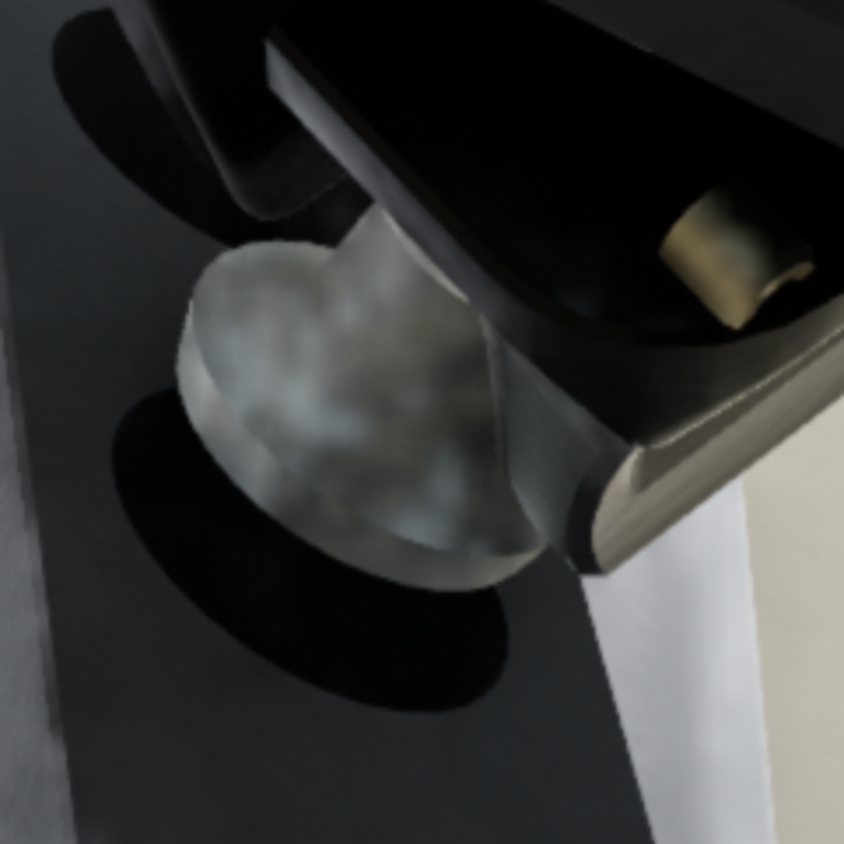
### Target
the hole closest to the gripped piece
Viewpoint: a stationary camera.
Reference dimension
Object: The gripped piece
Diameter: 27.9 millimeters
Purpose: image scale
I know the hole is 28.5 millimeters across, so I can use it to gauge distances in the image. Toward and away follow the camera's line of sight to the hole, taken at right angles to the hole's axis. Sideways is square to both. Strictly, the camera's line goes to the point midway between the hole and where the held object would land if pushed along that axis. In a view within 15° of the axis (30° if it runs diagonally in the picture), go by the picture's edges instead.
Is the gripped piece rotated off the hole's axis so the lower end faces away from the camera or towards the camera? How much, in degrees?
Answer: 3 degrees away
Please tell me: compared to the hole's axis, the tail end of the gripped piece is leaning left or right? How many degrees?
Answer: 1 degree left
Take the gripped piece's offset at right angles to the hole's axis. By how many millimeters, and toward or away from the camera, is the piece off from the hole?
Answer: 8 mm away from the camera.
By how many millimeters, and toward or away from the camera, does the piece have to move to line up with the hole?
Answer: 8 mm toward the camera.
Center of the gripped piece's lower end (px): (359, 441)
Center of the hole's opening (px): (314, 545)
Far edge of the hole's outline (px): (376, 453)
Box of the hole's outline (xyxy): [110, 386, 508, 712]
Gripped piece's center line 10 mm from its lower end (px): (438, 322)
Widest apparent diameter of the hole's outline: 457 px
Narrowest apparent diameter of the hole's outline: 230 px
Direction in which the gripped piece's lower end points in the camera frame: [-0.43, 0.59, 0.69]
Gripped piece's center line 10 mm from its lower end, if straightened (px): (442, 320)
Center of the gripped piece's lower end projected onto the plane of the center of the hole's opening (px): (331, 482)
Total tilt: 3 degrees
